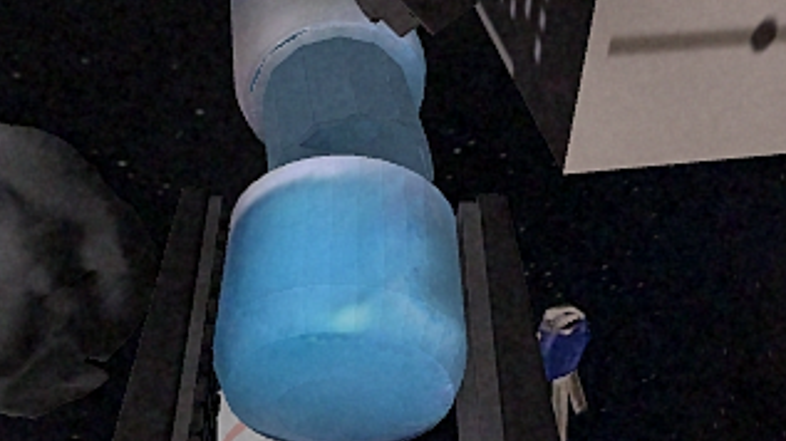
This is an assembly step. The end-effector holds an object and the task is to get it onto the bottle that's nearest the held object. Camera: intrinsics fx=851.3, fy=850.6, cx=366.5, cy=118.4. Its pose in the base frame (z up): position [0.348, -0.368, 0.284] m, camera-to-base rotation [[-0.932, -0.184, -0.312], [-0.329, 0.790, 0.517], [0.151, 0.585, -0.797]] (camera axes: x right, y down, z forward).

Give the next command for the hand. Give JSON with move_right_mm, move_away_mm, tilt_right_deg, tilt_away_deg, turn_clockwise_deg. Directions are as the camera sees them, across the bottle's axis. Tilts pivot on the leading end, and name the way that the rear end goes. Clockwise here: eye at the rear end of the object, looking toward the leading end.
{"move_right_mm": 3.7, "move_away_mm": 8.4, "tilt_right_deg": 9, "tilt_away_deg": -5, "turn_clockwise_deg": 0}

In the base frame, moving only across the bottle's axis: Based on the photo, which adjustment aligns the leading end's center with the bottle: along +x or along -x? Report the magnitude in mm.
7 mm -x

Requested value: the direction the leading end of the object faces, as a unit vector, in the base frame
[-0.11, -0.15, -0.98]

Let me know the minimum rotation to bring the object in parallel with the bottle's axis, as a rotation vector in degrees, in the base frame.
[8, -6, 0]

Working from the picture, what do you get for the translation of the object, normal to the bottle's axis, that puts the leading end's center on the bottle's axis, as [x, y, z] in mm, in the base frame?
[-7.2, 5.7, 0.0]

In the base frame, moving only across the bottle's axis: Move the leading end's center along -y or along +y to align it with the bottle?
+y

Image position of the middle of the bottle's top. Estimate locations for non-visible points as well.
(353, 182)

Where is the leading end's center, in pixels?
(343, 235)

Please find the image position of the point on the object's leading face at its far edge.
(359, 302)

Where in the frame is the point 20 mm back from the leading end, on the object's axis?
(340, 336)

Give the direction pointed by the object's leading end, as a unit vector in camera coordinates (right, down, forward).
[0.00, -0.67, 0.74]

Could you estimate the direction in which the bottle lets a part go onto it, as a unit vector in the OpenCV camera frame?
[-0.15, -0.58, 0.80]

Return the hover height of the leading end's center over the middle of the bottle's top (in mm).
23

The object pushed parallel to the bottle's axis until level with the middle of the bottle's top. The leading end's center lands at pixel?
(328, 153)

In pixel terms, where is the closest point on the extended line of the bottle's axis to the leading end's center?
(371, 264)

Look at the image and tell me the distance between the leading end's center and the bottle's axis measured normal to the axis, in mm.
9
